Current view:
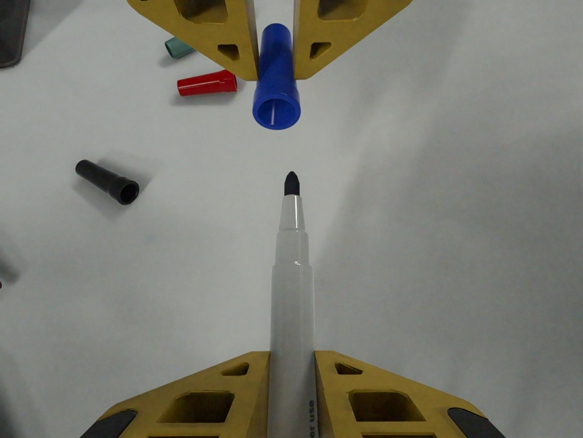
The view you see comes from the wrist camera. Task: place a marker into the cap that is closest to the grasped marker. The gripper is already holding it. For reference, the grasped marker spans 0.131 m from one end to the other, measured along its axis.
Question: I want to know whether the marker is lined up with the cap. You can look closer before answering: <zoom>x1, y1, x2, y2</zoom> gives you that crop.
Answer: <zoom>150, 20, 390, 260</zoom>
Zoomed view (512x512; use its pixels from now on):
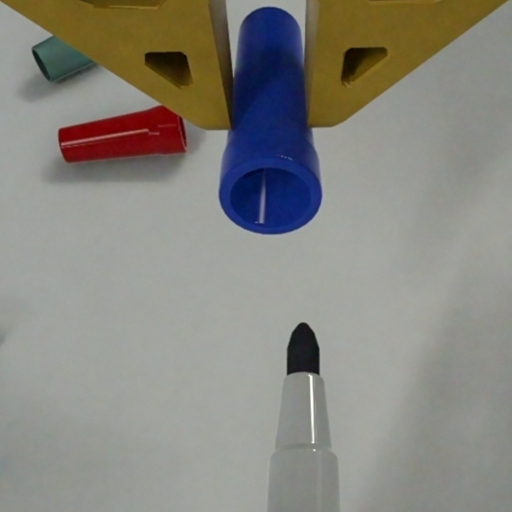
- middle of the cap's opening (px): [270, 199]
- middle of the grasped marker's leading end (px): [303, 323]
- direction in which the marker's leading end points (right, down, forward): [0.00, -0.94, 0.35]
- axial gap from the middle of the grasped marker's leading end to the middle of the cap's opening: 11.6 mm
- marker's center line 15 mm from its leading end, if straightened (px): [305, 417]
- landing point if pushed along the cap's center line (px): [301, 259]

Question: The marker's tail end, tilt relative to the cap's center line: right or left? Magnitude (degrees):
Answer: left, 1 deg

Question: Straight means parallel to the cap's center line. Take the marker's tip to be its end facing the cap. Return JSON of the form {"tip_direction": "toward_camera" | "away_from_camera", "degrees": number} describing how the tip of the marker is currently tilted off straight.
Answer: {"tip_direction": "toward_camera", "degrees": 9}

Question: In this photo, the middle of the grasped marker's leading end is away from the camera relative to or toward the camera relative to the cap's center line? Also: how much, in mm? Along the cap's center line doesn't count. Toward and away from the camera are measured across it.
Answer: away, 12.0 mm
